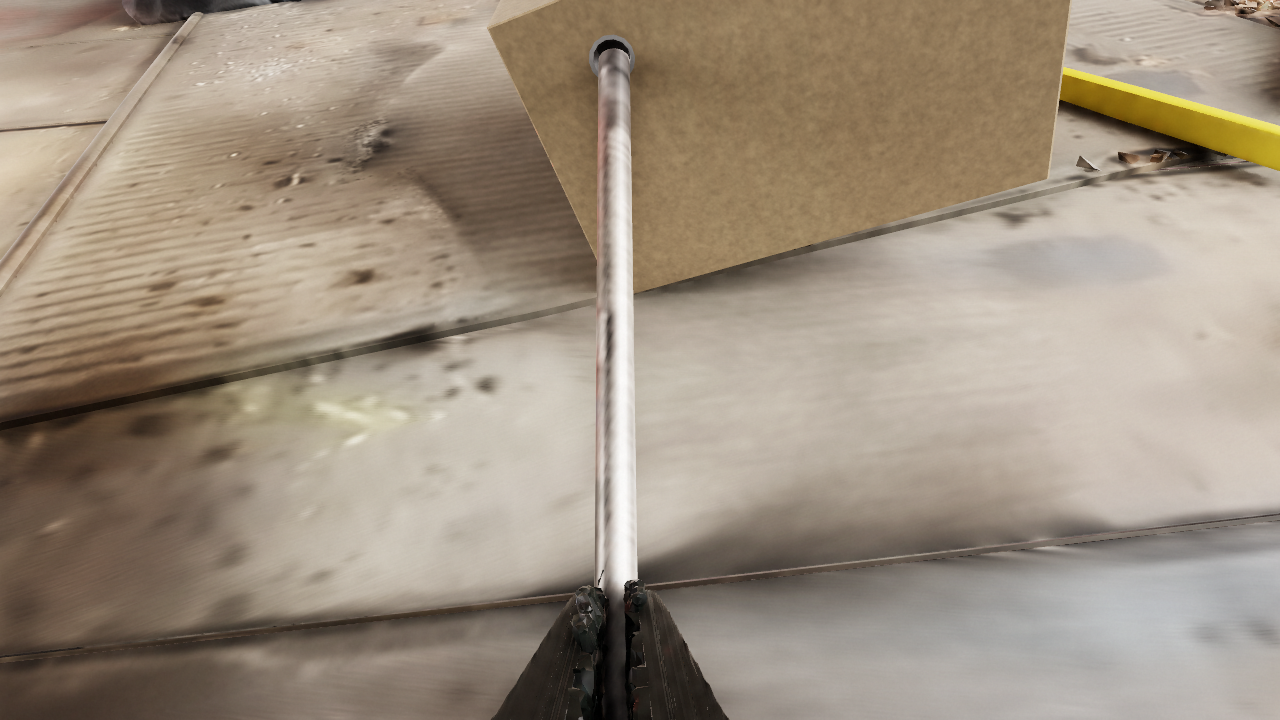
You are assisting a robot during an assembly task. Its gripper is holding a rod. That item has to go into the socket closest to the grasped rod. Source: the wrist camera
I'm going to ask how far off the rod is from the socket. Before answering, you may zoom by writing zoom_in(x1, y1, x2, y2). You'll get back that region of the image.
zoom_in(530, 0, 720, 190)
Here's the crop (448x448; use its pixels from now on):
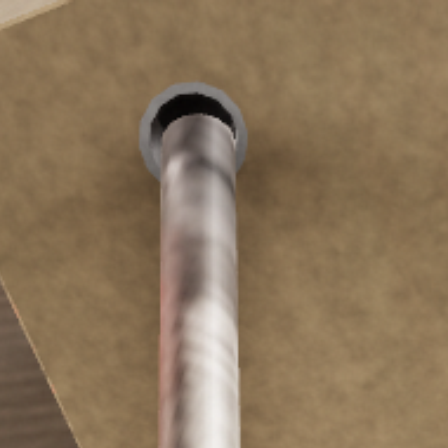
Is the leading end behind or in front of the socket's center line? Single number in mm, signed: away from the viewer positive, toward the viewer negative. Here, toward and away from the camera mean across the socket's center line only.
-0.5
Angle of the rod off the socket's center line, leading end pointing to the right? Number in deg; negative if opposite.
-2
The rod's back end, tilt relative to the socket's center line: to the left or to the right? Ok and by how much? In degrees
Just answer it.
2 deg right
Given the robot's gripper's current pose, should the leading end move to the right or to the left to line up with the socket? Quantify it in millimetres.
0.5 mm left
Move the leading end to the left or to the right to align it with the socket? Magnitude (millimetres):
0.5 mm left
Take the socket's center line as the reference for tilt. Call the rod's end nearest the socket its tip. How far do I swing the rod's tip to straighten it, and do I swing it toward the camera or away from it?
25°, away from the camera
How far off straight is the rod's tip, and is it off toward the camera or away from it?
25°, toward the camera
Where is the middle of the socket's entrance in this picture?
(193, 140)
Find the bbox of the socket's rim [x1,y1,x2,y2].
[149, 93, 237, 184]
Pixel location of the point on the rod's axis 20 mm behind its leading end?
(198, 320)
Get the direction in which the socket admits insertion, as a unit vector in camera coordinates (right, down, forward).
[-0.01, -0.70, 0.71]
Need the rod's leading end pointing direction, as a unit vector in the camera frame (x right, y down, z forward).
[-0.02, -0.93, 0.35]
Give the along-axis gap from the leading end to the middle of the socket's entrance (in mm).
2.3
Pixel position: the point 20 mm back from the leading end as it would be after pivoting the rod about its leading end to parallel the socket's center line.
(193, 231)
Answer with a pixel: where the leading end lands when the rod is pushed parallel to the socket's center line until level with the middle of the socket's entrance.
(198, 135)
